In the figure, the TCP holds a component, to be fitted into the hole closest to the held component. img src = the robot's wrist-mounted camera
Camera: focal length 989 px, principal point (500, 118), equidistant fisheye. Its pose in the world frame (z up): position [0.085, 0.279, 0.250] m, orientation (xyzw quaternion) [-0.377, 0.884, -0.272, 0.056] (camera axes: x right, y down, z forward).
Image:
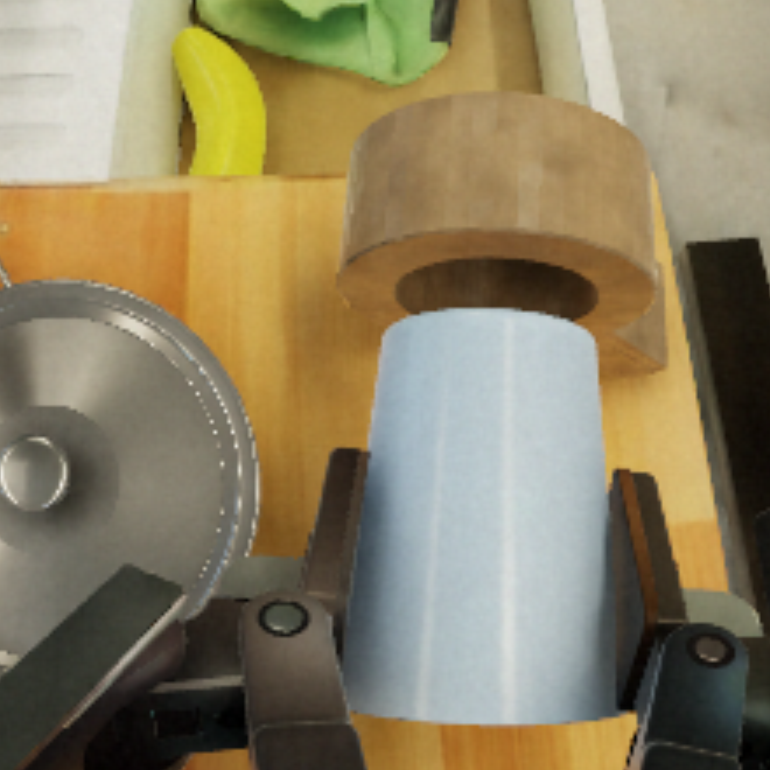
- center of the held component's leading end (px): (489, 338)
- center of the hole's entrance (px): (496, 298)
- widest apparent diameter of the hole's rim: 206 px
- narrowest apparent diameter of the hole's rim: 75 px
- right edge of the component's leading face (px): (595, 341)
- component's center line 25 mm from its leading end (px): (485, 476)
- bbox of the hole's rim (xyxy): [393, 257, 599, 332]
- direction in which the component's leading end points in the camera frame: [0.02, -0.87, 0.49]
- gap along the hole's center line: 18.4 mm
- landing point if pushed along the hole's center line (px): (492, 245)
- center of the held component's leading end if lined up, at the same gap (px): (493, 381)
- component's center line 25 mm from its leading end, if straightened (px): (484, 475)

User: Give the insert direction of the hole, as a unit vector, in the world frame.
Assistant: [0.68, -0.73, 0.00]

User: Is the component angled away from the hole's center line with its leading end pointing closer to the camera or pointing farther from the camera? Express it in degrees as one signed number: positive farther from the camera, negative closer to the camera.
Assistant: -2.6

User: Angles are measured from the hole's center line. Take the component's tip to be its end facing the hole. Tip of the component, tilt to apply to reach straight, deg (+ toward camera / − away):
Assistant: -2.6°

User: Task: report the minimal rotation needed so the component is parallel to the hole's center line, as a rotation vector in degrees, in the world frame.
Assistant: [2, 2, 0]

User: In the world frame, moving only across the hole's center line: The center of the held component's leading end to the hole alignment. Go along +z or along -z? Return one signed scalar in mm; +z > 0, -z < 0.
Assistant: -26.7

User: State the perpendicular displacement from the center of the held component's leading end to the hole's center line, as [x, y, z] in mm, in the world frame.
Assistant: [-2.6, -2.4, -26.7]

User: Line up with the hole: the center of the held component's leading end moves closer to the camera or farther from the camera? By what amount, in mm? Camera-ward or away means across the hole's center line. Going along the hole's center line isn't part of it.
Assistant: 27.0 mm farther
